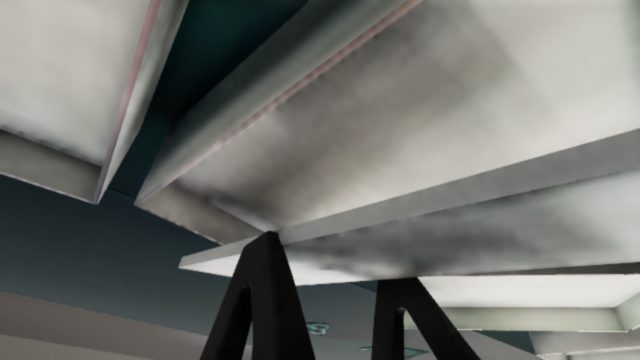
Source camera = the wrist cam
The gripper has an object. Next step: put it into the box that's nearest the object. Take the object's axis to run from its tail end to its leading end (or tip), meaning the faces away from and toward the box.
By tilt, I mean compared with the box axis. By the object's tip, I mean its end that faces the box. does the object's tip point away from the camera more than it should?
no

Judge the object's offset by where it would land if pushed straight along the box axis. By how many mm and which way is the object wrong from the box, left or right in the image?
10 mm left

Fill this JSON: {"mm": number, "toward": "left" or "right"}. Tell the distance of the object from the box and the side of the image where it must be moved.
{"mm": 10, "toward": "right"}

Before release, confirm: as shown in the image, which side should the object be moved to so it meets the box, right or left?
Right

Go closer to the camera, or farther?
Farther.

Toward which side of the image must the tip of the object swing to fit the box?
Left
